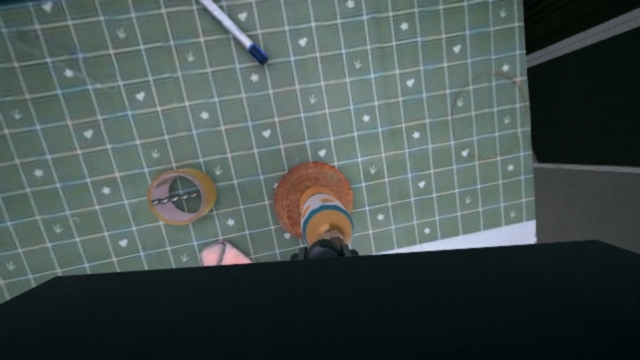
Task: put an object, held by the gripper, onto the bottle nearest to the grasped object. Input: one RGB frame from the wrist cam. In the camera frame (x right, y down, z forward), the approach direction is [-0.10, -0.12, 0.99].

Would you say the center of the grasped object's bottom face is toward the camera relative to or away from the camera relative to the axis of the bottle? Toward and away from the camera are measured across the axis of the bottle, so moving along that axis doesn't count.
toward
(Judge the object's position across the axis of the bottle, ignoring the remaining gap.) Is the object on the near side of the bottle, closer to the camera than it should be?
Yes
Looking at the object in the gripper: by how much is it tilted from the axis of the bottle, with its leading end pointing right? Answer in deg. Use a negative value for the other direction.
4
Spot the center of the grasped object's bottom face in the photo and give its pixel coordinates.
(324, 253)
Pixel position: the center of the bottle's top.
(334, 246)
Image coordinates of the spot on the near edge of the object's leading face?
(319, 238)
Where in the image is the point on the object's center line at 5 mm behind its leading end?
(324, 256)
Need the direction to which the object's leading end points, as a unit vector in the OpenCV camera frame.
[-0.03, -0.14, 0.99]
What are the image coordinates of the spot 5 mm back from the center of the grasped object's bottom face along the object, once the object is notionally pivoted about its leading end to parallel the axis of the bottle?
(324, 256)
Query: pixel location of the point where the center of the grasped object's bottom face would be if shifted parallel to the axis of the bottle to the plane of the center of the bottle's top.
(322, 246)
